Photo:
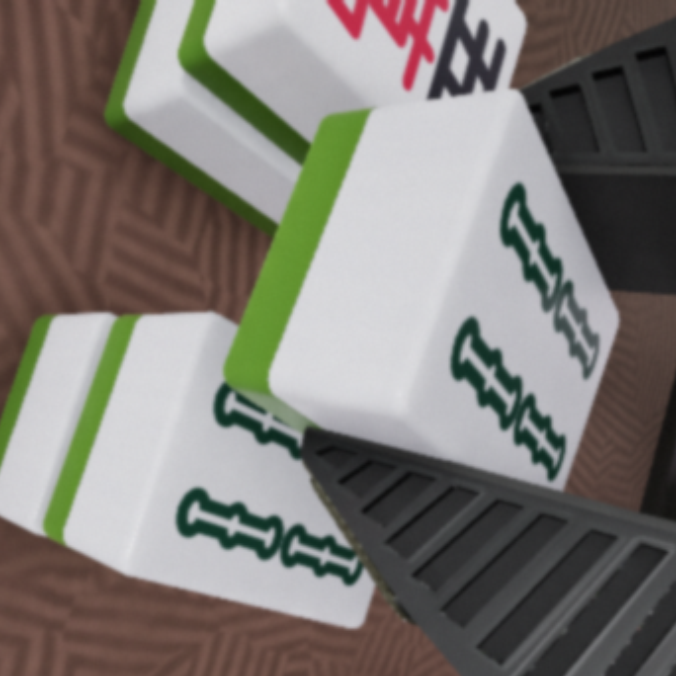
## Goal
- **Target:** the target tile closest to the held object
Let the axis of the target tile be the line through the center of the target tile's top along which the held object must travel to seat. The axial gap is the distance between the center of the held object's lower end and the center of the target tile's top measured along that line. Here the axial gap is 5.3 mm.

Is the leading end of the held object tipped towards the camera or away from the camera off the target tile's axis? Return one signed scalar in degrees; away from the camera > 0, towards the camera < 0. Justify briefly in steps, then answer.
Leading end at (367, 336)
20 mm back along its center line: (499, 349)
If it were straight, that would be at (490, 335)
The difference has a component of 12.2 px away from the camera
At about 4.57 px/mm, that's 12.2 / 4.57 = 2.7 mm
Its rear end leans asin(2.7 / 20) = 8° that way, so its leading end points towards the camera
So: -8

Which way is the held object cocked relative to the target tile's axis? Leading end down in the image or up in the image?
up

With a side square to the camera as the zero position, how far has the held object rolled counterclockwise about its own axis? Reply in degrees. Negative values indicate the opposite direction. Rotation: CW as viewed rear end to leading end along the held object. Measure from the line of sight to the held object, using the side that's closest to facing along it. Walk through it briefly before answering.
Across its leading end, its midline runs from (324, 451) to (409, 224)
Square to the camera, that would run from (352, 458) to (383, 204)
So it's rolled about 23° clockwise
So: -23

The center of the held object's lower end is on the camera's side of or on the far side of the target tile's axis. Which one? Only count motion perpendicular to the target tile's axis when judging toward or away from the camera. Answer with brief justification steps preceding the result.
Leading end at (367, 336), target tile at (298, 491)
Gap along the axis ≈ 5.3 mm
Pushed straight on, it lands at (340, 336)
Its miss has a component of 23.9 px away from the camera
Scale that way ≈ 4.81 px/mm
Offset = 23.9 / 4.81 = 5.0 mm
So: far side

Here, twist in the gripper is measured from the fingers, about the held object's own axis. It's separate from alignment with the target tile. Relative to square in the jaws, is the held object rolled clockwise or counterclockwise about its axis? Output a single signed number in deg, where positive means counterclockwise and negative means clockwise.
1

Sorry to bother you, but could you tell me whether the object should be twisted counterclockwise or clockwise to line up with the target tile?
Counterclockwise

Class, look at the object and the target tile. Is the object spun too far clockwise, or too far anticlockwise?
clockwise

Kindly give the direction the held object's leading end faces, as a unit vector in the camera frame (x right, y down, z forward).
[-0.73, -0.21, 0.65]

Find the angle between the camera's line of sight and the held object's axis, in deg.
55

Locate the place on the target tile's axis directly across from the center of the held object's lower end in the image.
(323, 497)
